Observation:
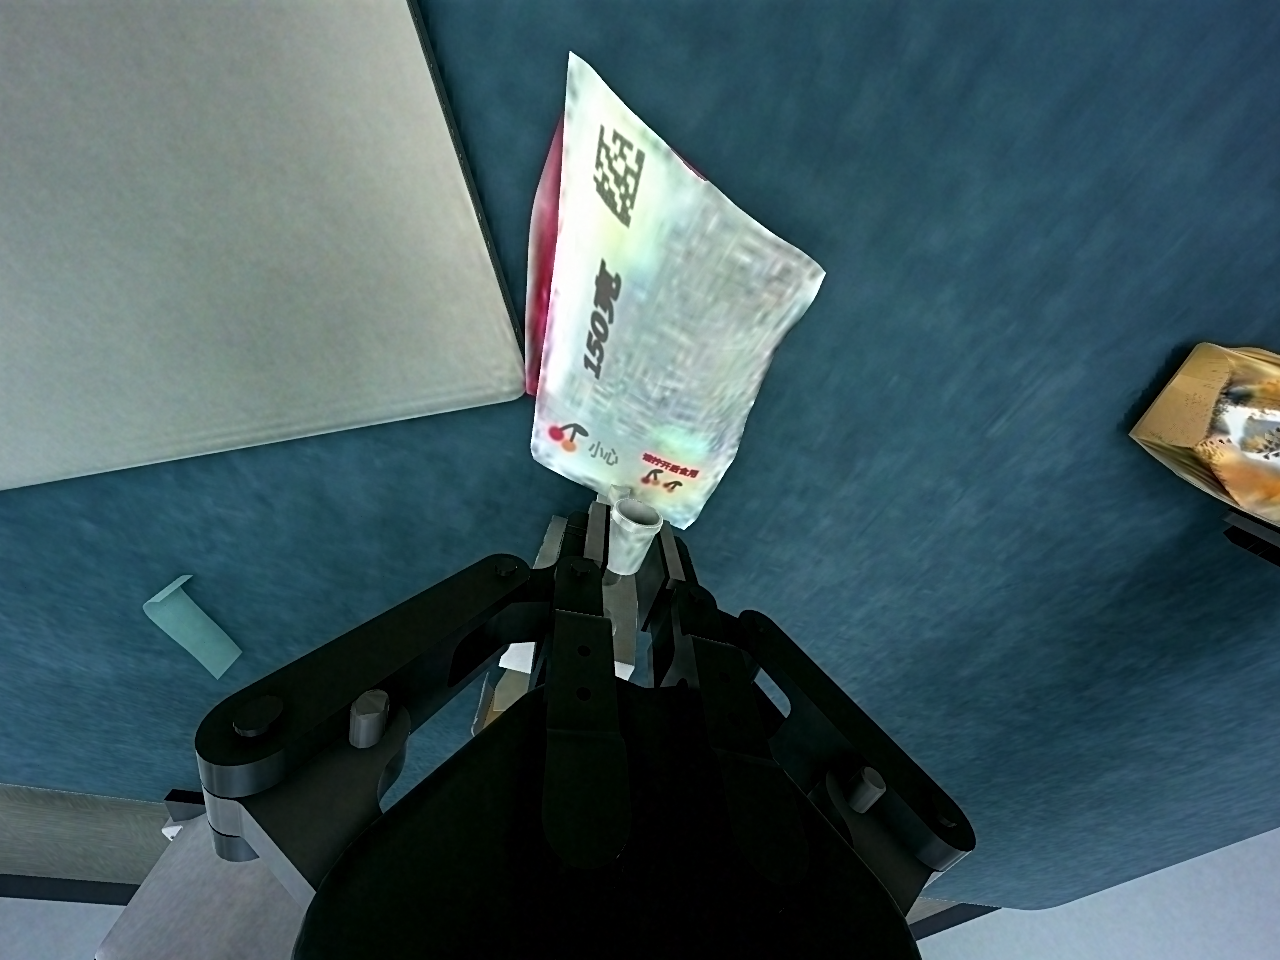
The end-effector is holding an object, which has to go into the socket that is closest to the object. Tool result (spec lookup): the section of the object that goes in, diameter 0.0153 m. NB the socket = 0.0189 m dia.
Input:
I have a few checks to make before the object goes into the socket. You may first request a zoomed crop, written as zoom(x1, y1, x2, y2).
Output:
zoom(460, 420, 690, 650)
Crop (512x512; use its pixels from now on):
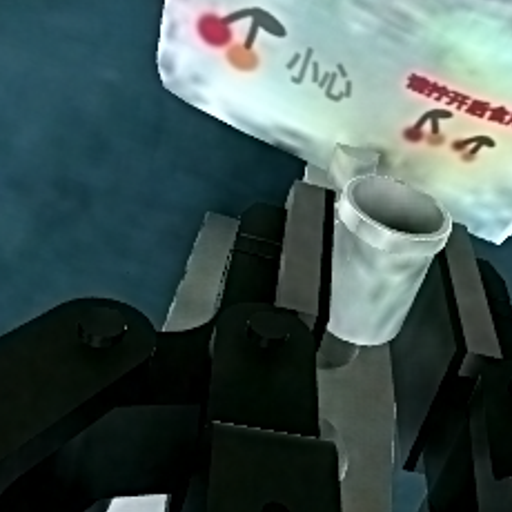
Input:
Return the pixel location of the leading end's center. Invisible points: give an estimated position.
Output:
[354, 318]
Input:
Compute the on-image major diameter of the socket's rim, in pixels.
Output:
108
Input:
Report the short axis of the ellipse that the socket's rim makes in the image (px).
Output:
86
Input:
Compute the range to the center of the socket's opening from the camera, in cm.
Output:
17.0 cm
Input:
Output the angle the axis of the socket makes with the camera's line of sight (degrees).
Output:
41
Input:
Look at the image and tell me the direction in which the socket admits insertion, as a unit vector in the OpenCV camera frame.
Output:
[-0.34, 0.81, 0.48]
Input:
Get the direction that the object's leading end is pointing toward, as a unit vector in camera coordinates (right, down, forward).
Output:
[-0.32, 0.86, 0.40]
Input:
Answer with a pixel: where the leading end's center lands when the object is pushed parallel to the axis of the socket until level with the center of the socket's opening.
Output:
[297, 449]
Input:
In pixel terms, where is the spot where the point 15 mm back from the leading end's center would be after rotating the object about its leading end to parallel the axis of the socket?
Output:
[385, 248]
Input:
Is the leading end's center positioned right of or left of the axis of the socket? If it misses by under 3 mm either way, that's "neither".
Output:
neither
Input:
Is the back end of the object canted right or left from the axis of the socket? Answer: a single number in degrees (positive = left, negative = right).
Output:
2
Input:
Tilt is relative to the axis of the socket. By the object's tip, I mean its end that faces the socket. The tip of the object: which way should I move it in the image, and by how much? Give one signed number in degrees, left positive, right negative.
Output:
2°
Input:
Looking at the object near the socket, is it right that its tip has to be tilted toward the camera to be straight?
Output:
No
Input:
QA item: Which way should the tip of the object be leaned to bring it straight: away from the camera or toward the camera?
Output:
The tip should be leaned 5° away from the camera.
